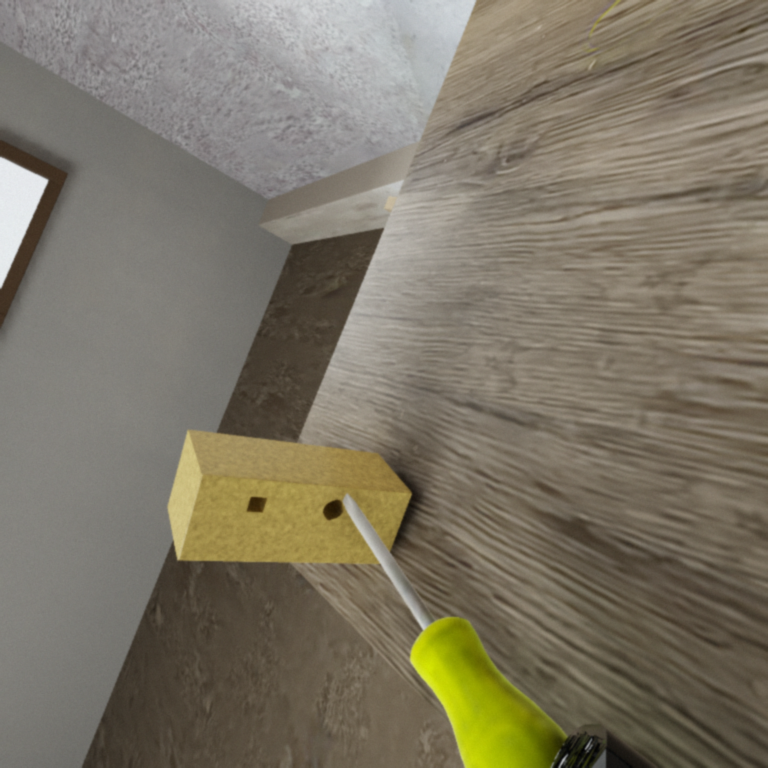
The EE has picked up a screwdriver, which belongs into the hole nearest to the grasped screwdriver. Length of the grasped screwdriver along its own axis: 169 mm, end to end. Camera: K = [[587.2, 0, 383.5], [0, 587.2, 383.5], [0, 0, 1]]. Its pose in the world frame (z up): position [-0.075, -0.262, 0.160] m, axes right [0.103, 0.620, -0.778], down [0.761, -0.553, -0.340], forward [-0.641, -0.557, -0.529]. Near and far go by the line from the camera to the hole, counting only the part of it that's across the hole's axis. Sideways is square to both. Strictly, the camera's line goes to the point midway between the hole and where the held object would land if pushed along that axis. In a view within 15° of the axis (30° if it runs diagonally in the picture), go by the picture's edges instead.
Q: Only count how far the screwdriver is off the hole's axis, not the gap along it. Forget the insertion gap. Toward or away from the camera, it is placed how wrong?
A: Too much toward the camera
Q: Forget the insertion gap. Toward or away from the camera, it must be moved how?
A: Away from the camera
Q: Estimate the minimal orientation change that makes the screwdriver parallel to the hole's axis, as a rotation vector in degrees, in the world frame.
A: [3, -4, 4]
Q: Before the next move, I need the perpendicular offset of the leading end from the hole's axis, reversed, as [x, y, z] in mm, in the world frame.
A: [4.4, -7.3, -0.6]
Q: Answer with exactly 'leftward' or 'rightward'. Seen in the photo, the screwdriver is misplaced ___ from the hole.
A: rightward
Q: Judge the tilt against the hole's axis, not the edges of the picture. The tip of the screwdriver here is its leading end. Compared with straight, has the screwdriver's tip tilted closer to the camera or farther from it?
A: Closer to the camera.
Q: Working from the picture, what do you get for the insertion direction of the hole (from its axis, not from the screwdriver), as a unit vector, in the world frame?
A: [-0.86, -0.52, 0.00]
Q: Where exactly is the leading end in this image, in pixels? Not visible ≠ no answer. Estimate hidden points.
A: (345, 497)
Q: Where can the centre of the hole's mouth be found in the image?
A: (333, 509)
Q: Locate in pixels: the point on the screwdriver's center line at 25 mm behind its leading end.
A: (370, 536)
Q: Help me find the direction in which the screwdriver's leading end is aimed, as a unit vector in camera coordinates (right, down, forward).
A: [-0.45, -0.45, 0.77]
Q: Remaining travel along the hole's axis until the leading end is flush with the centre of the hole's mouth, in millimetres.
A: 4 mm
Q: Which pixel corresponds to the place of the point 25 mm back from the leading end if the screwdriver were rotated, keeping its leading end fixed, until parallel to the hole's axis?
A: (368, 531)
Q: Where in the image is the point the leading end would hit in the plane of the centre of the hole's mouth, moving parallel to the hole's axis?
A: (341, 492)
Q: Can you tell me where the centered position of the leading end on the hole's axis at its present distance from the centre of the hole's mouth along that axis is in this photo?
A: (336, 514)
